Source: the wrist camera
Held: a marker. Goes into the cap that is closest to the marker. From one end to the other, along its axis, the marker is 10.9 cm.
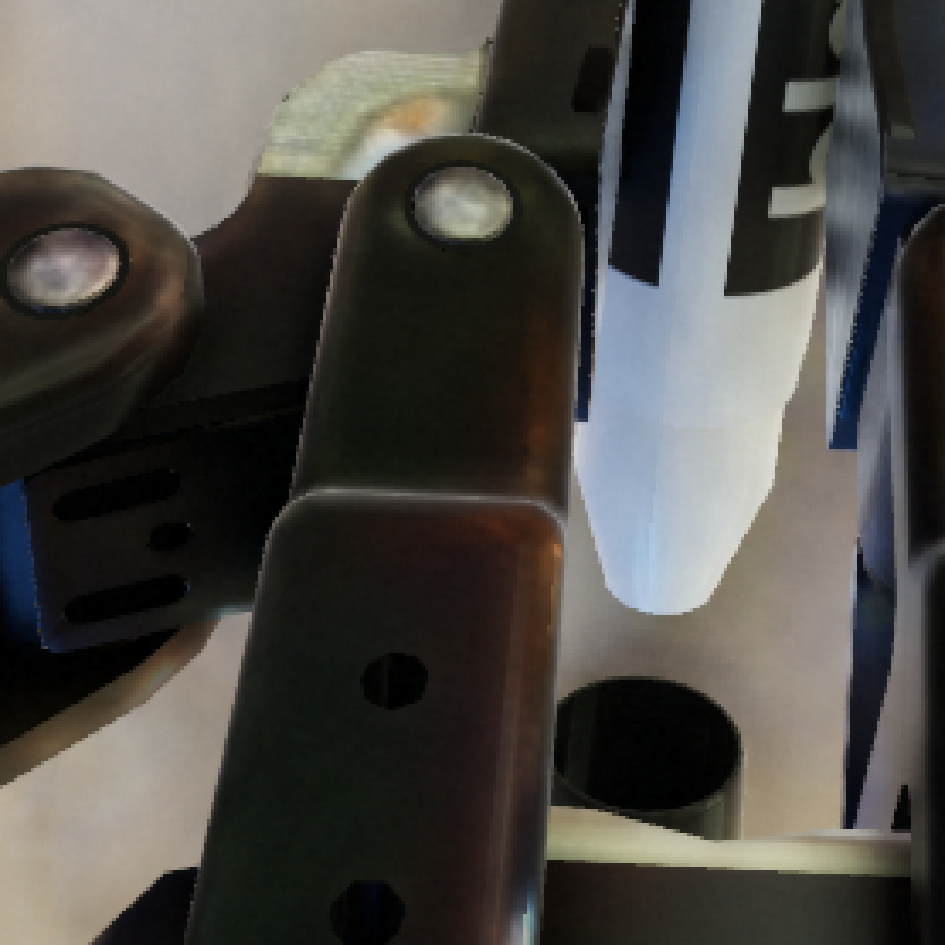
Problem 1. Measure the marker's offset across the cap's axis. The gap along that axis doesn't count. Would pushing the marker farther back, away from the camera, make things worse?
No

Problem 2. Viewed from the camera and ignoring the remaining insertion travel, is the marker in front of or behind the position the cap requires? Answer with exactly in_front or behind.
in_front

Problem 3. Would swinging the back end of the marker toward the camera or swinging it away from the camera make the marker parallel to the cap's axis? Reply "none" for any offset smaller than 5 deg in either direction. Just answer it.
none

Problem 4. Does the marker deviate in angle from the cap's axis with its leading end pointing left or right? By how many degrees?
left, 0.5 deg

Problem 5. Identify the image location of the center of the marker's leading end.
(659,579)

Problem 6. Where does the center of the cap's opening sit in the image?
(643,742)

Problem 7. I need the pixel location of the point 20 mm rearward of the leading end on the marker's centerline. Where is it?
(689,342)

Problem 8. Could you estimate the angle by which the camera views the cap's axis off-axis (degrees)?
50.2 deg

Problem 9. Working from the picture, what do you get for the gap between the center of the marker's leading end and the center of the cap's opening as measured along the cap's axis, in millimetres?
16 mm

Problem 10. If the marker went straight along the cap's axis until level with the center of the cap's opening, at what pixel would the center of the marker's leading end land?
(639,756)

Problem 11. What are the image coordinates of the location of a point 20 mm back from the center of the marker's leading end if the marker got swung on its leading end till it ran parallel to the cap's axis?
(687,340)

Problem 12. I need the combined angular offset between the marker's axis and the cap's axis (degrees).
0.8 deg
